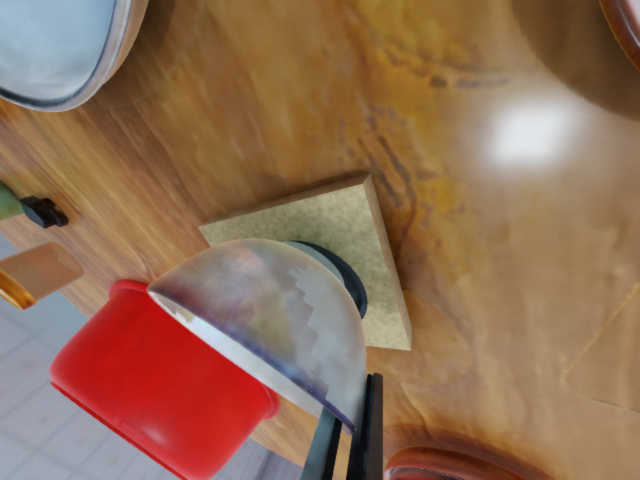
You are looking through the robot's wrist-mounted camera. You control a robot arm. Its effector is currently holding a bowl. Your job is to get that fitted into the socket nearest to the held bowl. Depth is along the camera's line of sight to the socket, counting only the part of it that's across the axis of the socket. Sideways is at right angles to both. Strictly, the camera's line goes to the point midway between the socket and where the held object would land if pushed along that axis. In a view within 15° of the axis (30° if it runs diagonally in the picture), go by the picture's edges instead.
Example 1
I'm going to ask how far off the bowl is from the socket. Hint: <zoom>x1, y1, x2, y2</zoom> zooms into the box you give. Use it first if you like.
<zoom>200, 60, 490, 350</zoom>
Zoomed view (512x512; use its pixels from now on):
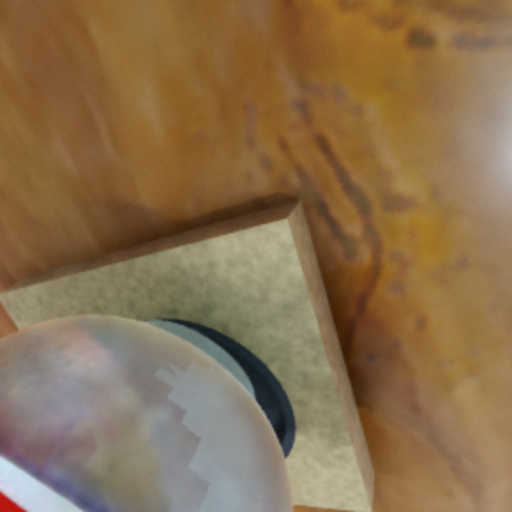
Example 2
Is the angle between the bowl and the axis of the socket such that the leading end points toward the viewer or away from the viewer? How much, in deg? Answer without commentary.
Toward, 14.3°
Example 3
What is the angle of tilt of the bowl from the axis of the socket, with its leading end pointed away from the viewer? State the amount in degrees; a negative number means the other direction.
-14.3
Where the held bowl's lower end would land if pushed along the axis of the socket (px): [199, 359]
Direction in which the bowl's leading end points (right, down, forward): [0.47, -0.65, 0.60]
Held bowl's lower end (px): [190, 373]
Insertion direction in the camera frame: [0.37, -0.51, 0.78]
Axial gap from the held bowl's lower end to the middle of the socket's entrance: 8.9 mm
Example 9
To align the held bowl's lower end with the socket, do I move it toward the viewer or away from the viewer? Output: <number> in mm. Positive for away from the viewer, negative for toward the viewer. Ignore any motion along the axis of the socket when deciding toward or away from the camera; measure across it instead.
26.6
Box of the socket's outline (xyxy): [114, 327, 285, 472]
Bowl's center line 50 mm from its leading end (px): [108, 494]
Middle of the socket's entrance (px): [193, 407]
